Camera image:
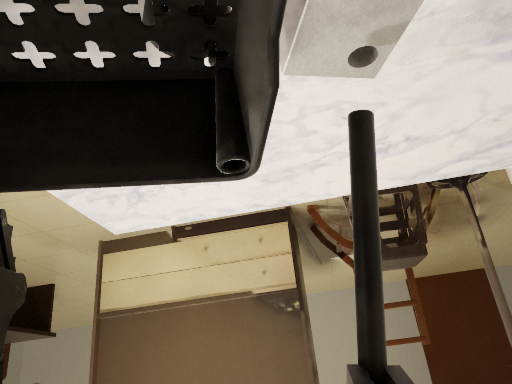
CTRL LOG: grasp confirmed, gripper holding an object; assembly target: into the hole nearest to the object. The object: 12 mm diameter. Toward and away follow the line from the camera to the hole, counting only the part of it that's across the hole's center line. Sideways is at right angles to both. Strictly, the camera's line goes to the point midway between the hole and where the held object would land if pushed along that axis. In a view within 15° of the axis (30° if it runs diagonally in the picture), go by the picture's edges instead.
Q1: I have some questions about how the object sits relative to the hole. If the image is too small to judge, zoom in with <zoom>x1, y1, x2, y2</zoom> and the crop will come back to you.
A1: <zoom>240, 0, 430, 190</zoom>
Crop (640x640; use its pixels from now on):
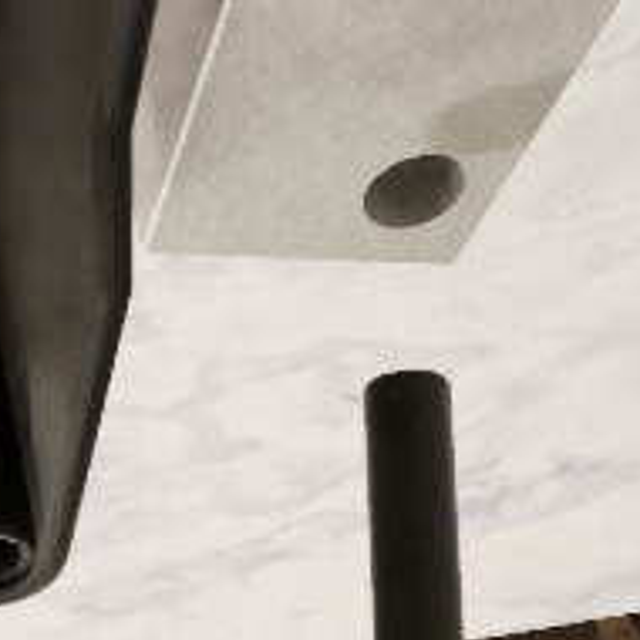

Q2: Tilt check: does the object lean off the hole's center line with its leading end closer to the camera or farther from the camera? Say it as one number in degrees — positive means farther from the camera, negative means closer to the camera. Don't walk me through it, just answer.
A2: -12

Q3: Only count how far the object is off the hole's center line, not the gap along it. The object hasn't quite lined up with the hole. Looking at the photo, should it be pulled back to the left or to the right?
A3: It should be pulled back to the right.

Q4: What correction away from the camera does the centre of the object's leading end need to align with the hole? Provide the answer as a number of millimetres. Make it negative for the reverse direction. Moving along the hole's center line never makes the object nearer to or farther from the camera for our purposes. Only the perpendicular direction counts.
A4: 4

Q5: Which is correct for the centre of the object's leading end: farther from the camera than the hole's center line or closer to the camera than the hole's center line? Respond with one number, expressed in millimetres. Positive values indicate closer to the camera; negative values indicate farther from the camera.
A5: 4

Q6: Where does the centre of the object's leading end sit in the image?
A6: [406, 384]

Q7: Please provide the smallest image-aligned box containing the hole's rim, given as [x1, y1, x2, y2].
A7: [362, 154, 465, 228]

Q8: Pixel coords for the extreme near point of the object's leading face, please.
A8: [399, 369]

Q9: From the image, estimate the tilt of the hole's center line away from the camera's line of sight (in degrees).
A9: 51°

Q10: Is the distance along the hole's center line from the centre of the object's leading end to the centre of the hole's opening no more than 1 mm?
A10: No

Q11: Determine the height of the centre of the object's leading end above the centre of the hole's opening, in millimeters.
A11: 36 mm

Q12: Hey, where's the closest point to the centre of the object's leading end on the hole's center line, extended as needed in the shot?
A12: [467, 383]

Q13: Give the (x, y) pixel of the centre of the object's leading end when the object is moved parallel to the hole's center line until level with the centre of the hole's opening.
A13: [356, 192]

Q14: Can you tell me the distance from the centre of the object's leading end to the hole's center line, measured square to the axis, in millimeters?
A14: 9 mm
